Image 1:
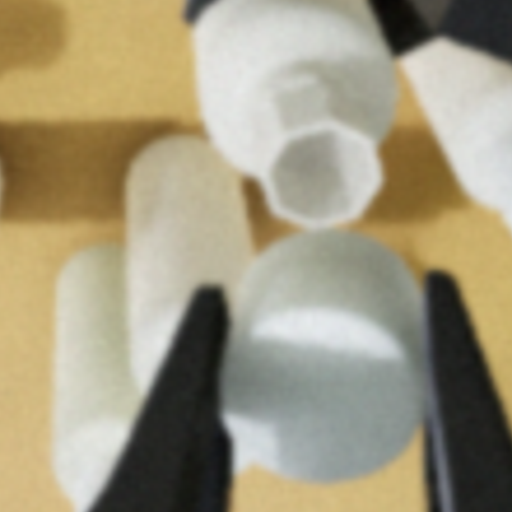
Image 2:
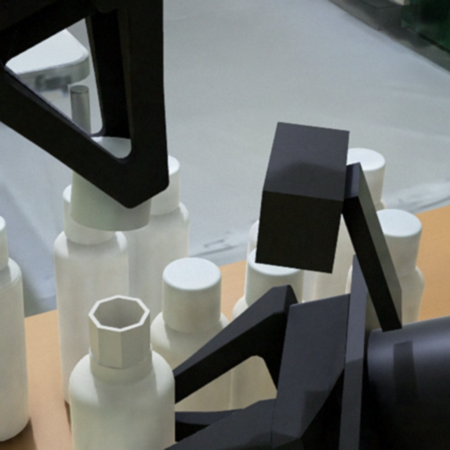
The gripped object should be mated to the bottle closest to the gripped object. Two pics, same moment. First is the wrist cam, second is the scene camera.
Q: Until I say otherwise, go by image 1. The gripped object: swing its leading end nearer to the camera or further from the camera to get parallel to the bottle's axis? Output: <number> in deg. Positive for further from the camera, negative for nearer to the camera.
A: -10

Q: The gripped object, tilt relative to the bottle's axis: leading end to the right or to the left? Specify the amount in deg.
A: Right, 8°

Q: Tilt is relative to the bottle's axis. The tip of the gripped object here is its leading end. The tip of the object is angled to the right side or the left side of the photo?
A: It is angled to the right side.

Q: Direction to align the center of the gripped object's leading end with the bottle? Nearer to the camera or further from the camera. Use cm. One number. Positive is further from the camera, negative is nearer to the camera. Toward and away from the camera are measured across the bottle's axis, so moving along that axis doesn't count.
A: -0.05
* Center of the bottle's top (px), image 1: (322, 176)
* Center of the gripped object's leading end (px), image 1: (329, 312)
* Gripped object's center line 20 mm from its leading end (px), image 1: (322, 390)
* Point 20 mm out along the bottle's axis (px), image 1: (341, 243)
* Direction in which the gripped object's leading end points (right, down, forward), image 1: [0.04, -0.37, 0.93]
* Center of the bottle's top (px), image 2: (119, 312)
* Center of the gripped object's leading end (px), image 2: (109, 217)
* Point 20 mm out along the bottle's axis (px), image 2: (117, 262)
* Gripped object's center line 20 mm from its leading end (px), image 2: (114, 156)
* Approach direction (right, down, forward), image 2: [-0.03, 0.85, 0.53]
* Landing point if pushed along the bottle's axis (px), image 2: (112, 306)
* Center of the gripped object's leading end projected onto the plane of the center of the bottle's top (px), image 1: (297, 185)

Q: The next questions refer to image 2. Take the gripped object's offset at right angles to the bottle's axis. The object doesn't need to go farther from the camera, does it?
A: No, it doesn't.

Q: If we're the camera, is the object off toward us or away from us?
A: away from us

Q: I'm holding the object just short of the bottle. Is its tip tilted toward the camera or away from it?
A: Toward the camera.

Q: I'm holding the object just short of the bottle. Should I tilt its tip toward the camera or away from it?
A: Away from the camera.
